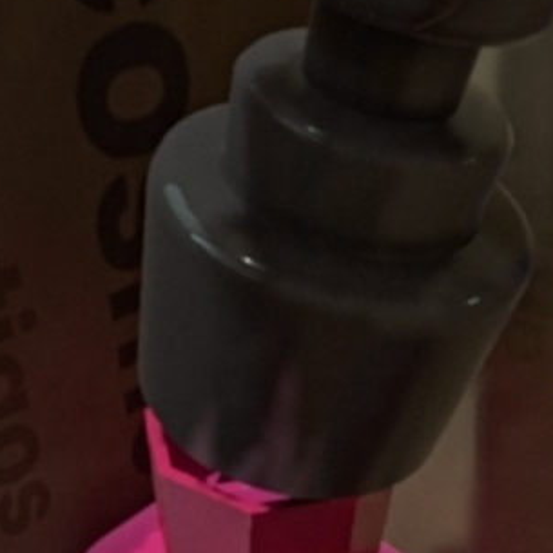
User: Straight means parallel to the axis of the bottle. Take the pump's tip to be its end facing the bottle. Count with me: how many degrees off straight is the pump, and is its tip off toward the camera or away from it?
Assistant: 7 degrees, away from the camera.
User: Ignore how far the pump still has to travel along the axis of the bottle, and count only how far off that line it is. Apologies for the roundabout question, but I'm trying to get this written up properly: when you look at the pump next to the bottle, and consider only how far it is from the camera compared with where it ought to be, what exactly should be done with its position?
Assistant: Move it closer to the camera
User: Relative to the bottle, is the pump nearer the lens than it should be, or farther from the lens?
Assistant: Farther
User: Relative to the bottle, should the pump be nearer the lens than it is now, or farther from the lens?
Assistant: Nearer
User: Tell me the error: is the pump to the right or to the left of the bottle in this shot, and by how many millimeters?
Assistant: To the right, 2.3 millimeters
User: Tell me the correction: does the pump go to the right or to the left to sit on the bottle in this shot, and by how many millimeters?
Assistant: To the left, 2.3 millimeters
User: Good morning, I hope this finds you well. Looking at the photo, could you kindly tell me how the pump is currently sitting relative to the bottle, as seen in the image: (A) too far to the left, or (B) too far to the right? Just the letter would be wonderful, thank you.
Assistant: B
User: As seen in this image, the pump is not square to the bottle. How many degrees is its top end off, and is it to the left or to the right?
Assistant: 10 degrees, to the right
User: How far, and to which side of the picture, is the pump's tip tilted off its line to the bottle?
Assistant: 10° to the left
